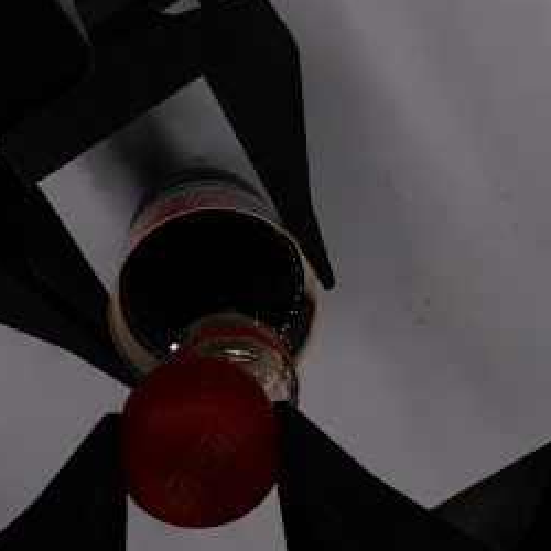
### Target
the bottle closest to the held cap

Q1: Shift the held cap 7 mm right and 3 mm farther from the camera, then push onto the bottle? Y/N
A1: No. Swing the held cap's tail end 2° closer to the camera, pivoting on its leading end. Then make that move, and slide it straight on.
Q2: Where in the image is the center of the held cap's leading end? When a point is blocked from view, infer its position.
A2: (197, 422)
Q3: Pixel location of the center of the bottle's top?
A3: (236, 427)
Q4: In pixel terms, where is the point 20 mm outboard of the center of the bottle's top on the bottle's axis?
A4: (249, 497)
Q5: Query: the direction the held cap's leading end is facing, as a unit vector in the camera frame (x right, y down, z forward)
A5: [-0.06, -0.29, 0.96]
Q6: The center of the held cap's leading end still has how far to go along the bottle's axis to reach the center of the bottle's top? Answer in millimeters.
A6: 1 mm
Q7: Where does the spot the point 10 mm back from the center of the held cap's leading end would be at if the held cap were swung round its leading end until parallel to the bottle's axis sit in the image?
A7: (200, 455)
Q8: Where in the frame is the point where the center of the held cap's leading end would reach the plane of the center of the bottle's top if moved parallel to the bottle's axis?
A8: (197, 419)
